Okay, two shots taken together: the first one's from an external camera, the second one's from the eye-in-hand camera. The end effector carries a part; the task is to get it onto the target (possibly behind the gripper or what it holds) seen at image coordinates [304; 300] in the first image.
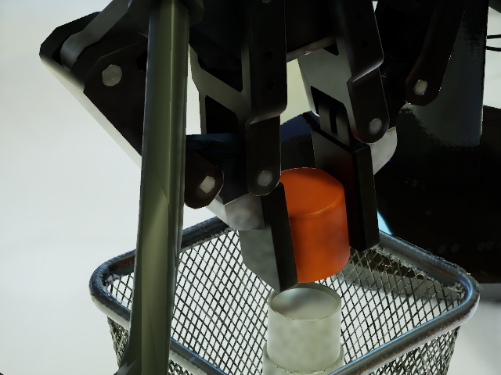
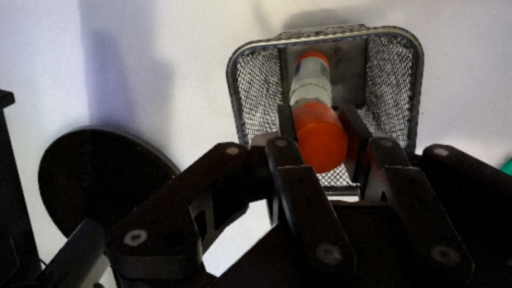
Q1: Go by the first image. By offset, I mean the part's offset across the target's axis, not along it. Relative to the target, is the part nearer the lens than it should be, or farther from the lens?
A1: Nearer

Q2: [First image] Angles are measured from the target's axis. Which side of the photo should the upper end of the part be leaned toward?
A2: The right.

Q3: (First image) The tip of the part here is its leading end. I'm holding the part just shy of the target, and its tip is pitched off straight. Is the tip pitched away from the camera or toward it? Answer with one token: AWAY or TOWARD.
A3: AWAY

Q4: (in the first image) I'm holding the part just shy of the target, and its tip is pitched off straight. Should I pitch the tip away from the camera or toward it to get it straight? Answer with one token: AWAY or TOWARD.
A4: TOWARD

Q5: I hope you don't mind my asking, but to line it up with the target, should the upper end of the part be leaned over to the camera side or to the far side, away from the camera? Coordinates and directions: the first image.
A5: Far side
